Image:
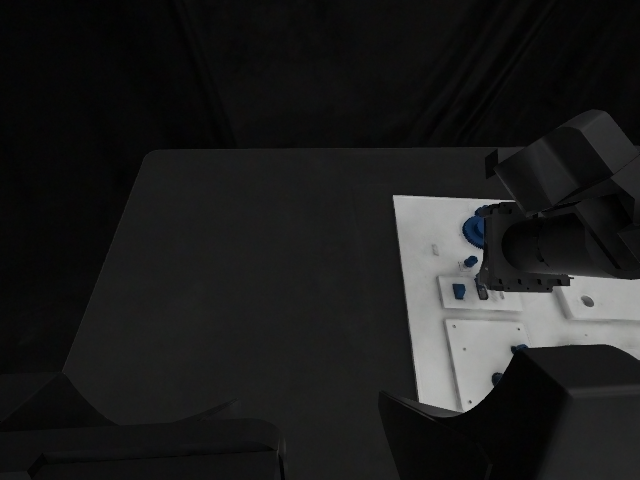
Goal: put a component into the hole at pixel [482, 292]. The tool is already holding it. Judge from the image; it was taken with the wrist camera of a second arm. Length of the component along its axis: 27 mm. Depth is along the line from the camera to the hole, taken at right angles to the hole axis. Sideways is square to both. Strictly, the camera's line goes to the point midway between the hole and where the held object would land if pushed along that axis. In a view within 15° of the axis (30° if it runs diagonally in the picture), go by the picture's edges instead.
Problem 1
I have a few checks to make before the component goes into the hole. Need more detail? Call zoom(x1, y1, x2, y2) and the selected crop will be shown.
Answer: zoom(430, 240, 530, 340)
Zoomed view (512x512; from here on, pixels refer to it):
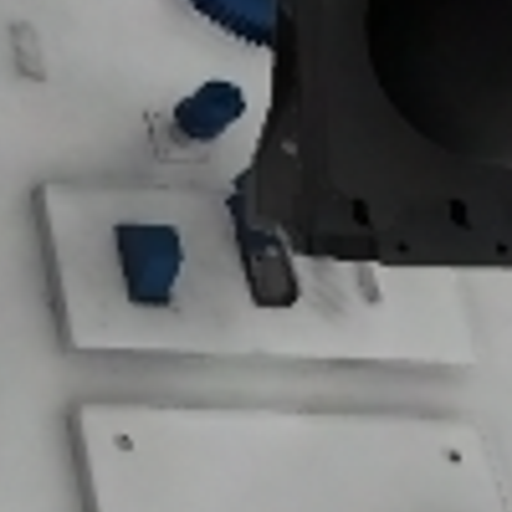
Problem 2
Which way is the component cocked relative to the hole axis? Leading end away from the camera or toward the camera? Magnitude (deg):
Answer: Hard to tell from this view: somewhere between 7.0 deg toward and 26.0 deg away. I'd look again from closer, or from another side.
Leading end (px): (249, 225)
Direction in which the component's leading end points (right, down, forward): [0.09, 0.47, 0.88]
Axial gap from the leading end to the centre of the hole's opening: 3 mm
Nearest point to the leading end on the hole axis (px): (274, 265)
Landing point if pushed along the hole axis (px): (244, 228)
